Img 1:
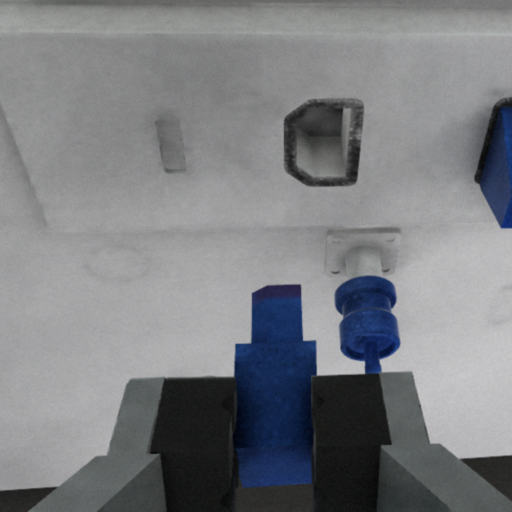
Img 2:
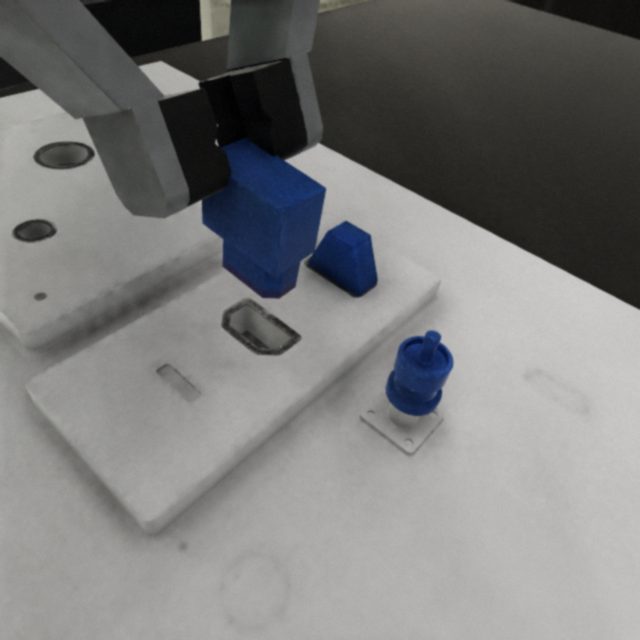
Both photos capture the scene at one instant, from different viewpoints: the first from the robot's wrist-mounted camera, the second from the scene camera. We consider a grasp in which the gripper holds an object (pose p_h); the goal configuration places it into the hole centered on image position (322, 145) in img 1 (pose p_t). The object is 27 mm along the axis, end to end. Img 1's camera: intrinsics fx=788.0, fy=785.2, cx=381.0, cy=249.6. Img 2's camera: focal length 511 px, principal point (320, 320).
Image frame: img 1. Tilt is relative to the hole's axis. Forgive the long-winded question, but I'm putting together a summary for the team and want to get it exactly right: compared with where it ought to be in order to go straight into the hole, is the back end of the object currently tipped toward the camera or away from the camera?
Away
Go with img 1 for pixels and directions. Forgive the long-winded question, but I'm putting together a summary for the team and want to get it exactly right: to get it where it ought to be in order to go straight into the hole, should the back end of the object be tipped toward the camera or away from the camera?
Toward
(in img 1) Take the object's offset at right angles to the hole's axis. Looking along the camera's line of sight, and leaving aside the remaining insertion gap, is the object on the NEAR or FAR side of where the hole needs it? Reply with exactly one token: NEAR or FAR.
FAR
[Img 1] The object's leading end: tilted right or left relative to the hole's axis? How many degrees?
right, 1°
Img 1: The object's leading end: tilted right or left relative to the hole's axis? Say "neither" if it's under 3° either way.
neither
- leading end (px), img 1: (278, 309)
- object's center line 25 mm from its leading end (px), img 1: (281, 452)
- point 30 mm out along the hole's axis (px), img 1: (334, 276)
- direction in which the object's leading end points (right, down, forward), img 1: [-0.09, -0.85, 0.52]
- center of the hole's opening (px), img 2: (257, 328)
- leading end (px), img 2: (254, 274)
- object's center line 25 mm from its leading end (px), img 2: (264, 180)
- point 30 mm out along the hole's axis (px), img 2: (259, 243)
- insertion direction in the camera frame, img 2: [-0.11, 0.70, 0.71]
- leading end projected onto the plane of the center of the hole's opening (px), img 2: (252, 361)
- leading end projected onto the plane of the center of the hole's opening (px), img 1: (273, 175)
